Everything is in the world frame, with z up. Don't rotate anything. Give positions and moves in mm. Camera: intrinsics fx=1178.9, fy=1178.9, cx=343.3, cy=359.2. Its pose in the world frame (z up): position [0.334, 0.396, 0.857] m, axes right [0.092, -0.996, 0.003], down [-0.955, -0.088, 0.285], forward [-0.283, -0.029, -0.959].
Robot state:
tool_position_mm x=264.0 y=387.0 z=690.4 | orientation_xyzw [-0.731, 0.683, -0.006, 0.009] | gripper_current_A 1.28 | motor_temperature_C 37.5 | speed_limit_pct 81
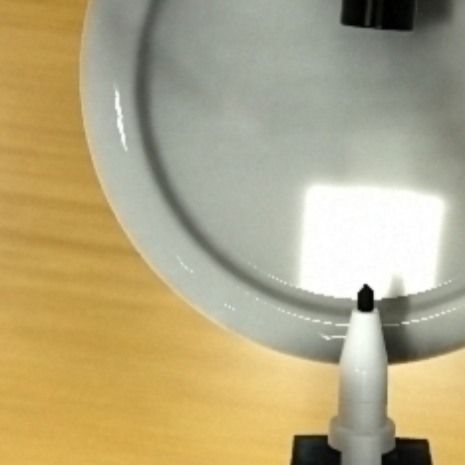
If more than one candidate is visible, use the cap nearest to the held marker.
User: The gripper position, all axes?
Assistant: x=264.0 y=387.0 z=690.4

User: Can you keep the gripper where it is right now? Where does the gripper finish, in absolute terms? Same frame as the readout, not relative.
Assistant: x=264.0 y=387.0 z=690.4

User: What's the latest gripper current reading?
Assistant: 1.28 A
